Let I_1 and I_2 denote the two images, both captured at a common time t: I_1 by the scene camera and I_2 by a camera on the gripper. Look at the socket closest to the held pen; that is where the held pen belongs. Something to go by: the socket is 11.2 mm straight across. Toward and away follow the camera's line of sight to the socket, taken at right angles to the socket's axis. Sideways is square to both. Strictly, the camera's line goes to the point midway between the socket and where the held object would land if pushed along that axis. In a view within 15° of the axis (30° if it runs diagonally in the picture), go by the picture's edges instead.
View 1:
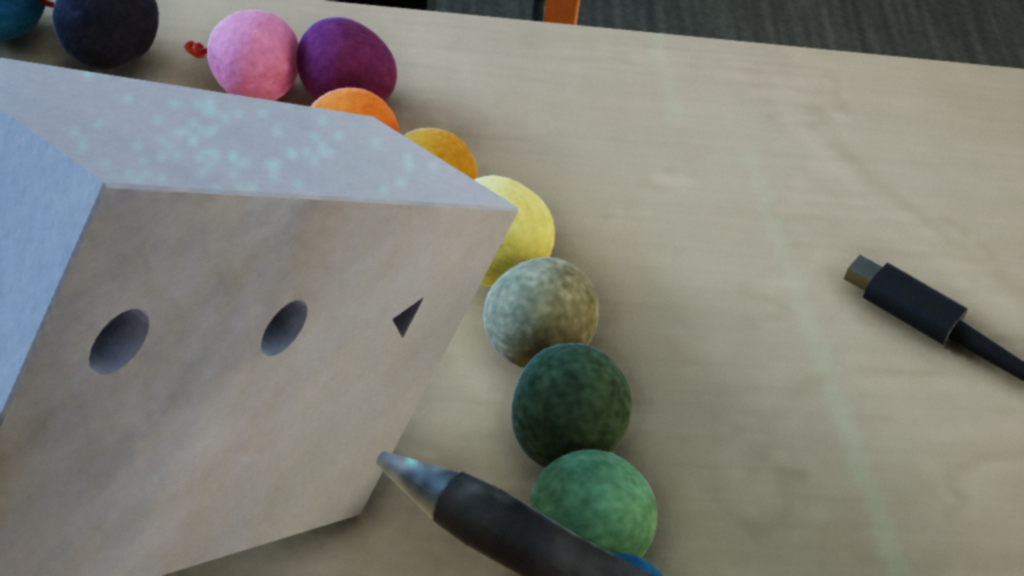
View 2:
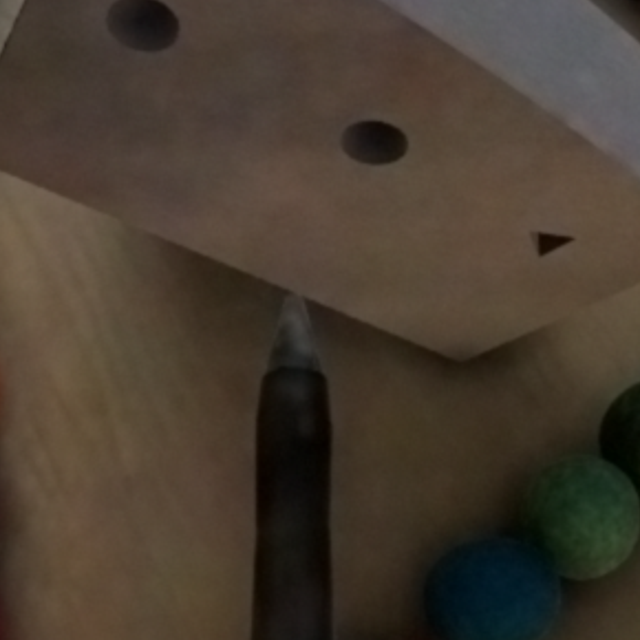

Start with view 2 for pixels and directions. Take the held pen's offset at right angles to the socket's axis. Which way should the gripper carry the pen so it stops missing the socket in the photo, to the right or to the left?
It should carry it to the right.
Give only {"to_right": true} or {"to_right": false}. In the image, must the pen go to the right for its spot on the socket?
{"to_right": true}
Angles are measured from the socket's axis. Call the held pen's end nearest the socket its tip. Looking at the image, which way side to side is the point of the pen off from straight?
Left
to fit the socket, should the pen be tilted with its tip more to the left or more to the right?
right
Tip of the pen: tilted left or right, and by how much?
Left by 7°
